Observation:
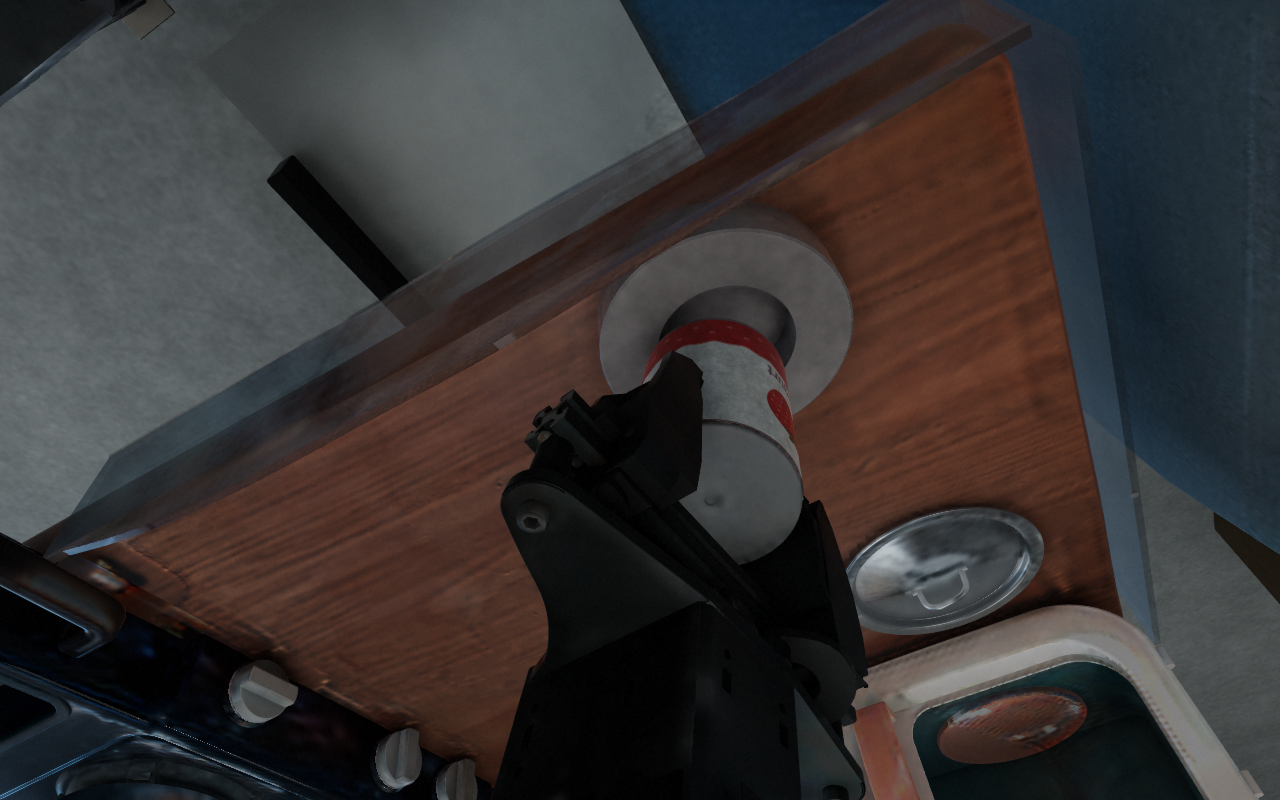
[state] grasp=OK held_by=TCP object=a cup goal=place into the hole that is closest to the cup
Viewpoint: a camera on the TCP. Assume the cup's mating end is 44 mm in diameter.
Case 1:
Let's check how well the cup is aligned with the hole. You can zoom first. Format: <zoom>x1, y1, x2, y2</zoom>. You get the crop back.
<zoom>470, 270, 880, 680</zoom>
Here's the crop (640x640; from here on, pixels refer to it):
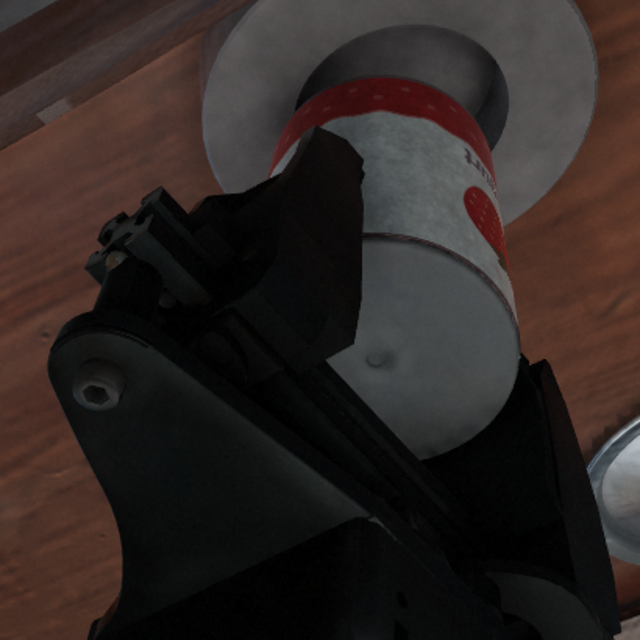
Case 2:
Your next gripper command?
Swing the cup's tail end 7° right and 12° away from the camera, pivoting on its leading end. Shift the cup 6.7 mm right. Then push it straight in.
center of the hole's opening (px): [401, 118]
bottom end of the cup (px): [381, 172]
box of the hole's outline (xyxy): [293, 24, 508, 201]
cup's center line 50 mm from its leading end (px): [376, 321]
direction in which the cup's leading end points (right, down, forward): [0.10, -0.51, 0.86]
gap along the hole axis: 15.0 mm
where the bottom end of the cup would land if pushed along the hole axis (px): [370, 128]
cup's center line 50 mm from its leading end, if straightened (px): [427, 357]
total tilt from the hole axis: 14°
